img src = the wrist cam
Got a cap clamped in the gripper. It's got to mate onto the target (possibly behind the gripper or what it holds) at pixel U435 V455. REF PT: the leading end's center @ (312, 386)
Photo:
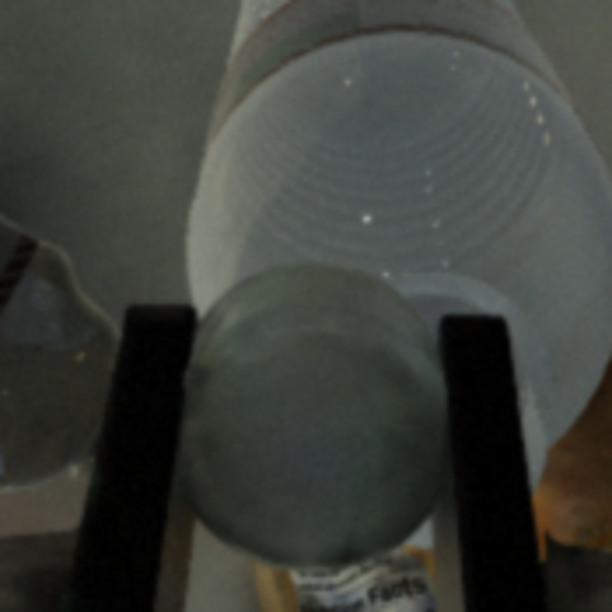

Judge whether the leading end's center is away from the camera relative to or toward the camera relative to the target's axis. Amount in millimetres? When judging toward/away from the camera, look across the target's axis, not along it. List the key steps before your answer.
Leading end at (312, 386), target at (435, 455)
Gap along the axis ≈ 3.7 mm
Pushed straight on, it lands at (312, 368)
Its miss has a component of 94.6 px toward the camera
Scale that way ≈ 8.11 px/mm
Offset = 94.6 / 8.11 = 11.7 mm
Final answer: Toward, 11.7 mm

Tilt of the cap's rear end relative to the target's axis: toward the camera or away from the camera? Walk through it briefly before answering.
If it were straight, the cap would be seen about 31° from end-on
It's seen about 23° from end-on
Its rear end leans 31 - 23 = 8° toward the camera, so its leading end points away from the camera
Final answer: Toward
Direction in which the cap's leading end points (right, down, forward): [-0.02, -0.18, 0.98]
